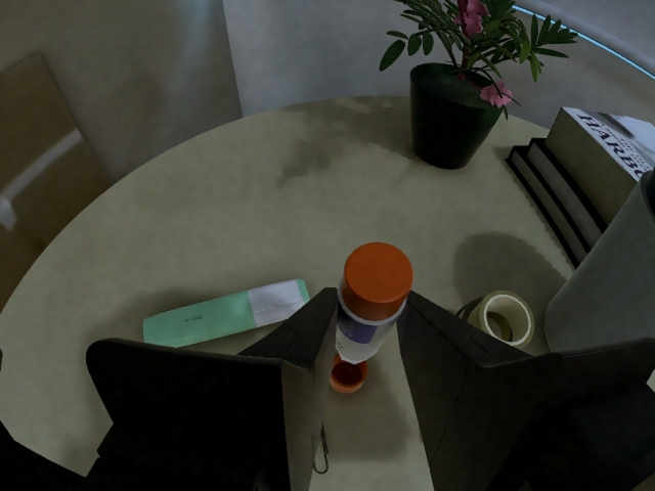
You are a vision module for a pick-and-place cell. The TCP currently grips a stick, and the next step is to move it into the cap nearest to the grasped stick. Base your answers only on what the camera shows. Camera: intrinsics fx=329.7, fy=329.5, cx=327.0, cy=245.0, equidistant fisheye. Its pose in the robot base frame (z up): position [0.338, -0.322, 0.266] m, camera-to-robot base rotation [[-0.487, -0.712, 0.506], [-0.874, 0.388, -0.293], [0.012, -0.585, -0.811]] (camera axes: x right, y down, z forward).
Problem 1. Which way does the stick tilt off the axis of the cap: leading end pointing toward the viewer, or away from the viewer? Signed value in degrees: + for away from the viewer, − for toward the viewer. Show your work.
Leading end at (354, 347)
50 mm back along its center line: (367, 309)
If it were straight, that would be at (366, 300)
The difference has a component of 8.7 px toward the viewer
At about 2.68 px/mm, that's 8.7 / 2.68 = 3.2 mm
Its top leans asin(3.2 / 50) = 4° that way, so its leading end points away from the viewer
Final answer: 4
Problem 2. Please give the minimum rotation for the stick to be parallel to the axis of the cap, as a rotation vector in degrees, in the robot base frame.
[2, 3, 0]
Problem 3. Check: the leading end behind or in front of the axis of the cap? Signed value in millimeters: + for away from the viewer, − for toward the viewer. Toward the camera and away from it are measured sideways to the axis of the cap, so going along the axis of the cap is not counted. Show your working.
Leading end at (354, 347), cap at (348, 368)
Gap along the axis ≈ 28.3 mm
Pushed straight in, it lands at (349, 362)
Its miss has a component of 6.1 px away from the viewer
Scale that way ≈ 1.73 px/mm
Offset = 6.1 / 1.73 = 3.5 mm
Final answer: 3.5
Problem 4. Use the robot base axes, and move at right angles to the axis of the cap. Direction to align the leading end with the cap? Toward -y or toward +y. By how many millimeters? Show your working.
Move to the right ≈ 0.3 mm, along [-0.72, -0.70, 0.00]
Move away from the viewer ≈ -3.5 mm, along [0.70, -0.72, 0.00]
y: 0.3 × -0.7 + -3.5 × -0.72 = 2.3 mm
Final answer: +y, 2.3 mm
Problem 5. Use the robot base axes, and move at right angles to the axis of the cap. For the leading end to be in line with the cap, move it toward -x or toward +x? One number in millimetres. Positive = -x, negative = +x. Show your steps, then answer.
Move to the right ≈ 0.3 mm, along [-0.72, -0.70, 0.00]
Move away from the viewer ≈ -3.5 mm, along [0.70, -0.72, 0.00]
x: 0.3 × -0.72 + -3.5 × 0.7 = -2.7 mm
Final answer: 2.7
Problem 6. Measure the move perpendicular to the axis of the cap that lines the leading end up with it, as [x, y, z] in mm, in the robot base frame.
[-2.6, 2.3, 0.0]
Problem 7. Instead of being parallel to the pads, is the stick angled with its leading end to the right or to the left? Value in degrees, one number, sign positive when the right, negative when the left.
0
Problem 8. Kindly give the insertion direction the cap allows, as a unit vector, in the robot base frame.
[0.00, 0.00, -1.00]
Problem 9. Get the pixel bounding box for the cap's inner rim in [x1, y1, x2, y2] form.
[331, 353, 365, 385]
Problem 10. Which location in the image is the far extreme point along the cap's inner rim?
(352, 353)
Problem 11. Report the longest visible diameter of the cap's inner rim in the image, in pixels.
34 px
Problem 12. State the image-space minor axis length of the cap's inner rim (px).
32 px
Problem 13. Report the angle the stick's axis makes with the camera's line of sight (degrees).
15 degrees
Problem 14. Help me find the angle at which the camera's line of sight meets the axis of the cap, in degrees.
15 degrees
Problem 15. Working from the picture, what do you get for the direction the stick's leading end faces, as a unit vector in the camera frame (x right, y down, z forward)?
[-0.01, 0.53, 0.85]
